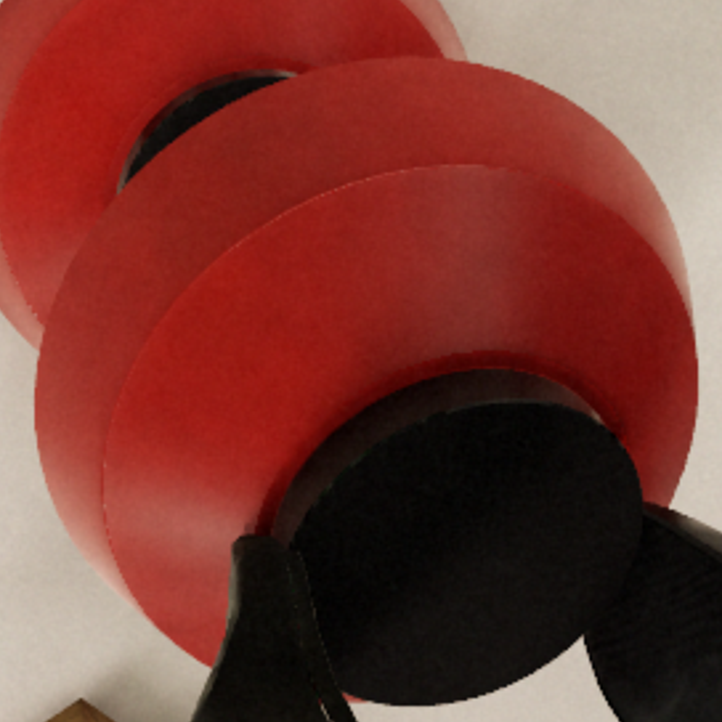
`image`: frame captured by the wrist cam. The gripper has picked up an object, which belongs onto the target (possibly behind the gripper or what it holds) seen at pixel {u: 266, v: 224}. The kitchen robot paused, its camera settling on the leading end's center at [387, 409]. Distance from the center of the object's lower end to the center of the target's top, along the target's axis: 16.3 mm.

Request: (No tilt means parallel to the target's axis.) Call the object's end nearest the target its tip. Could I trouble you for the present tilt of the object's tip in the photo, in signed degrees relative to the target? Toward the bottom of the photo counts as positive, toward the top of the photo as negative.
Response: -2.1°
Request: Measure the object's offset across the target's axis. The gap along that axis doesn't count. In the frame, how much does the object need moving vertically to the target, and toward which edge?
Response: 24 mm, toward the top edge
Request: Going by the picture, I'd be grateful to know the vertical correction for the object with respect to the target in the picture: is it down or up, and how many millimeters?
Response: Up, 24 mm
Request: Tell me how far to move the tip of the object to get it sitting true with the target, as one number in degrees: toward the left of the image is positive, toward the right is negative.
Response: 2.0°
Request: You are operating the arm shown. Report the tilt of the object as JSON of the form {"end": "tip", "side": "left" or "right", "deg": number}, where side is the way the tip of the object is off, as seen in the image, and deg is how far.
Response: {"end": "tip", "side": "right", "deg": 2.0}
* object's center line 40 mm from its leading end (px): [470, 571]
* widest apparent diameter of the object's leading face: 681 px
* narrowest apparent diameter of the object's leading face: 579 px
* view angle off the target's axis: 20.0 deg
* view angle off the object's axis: 33.3 deg
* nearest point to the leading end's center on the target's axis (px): [289, 257]
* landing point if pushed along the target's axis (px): [359, 364]
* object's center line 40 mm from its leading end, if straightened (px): [483, 560]
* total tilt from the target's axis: 2.9 deg
